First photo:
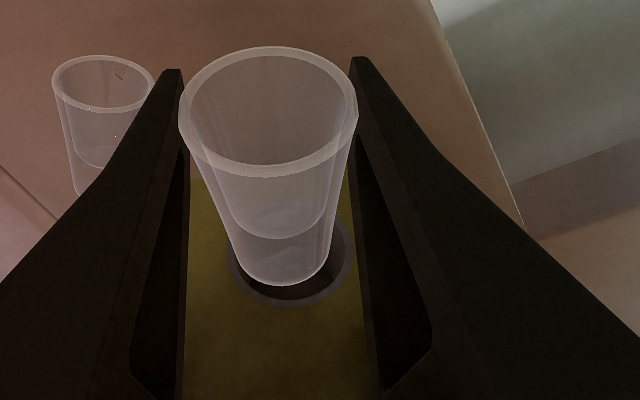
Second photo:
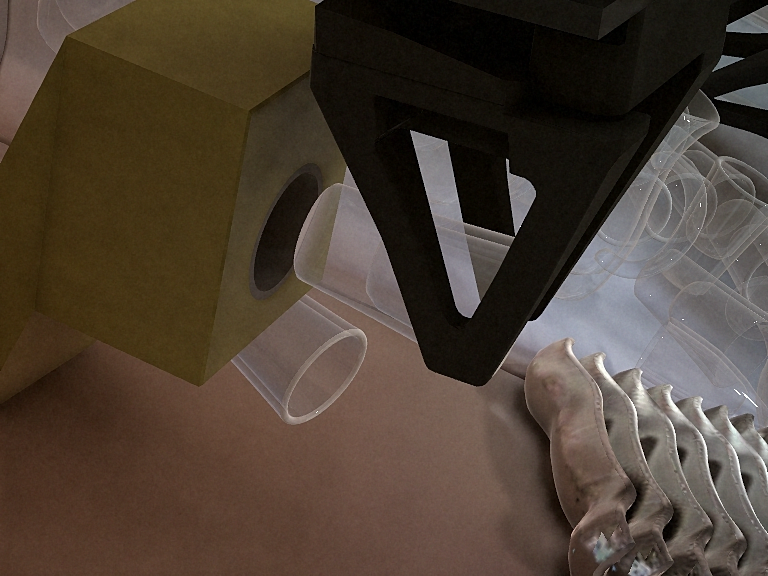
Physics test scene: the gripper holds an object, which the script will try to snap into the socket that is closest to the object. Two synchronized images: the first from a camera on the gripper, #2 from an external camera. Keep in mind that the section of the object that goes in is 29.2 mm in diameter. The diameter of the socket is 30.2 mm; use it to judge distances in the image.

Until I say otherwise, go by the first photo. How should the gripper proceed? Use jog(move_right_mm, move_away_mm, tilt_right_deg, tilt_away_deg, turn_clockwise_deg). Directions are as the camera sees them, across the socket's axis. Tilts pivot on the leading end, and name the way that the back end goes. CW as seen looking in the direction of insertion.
jog(1.8, 2.7, 1, 0, 0)
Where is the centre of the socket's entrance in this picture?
(289,249)
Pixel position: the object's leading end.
(282,245)
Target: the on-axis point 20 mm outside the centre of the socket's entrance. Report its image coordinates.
(288,207)
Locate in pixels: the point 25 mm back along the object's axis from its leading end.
(276,187)
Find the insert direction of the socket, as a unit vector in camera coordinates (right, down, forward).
[-0.02, 0.58, 0.81]
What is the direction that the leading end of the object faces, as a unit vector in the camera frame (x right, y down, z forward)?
[0.00, 0.59, 0.81]
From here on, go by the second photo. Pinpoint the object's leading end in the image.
(316,230)
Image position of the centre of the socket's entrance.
(286,232)
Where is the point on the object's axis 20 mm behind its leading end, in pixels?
(393,262)
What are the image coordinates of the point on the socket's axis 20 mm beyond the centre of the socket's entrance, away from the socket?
(361,264)
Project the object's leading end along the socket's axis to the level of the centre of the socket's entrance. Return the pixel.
(292,219)
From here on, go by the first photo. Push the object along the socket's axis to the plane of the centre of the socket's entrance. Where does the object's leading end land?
(283,258)
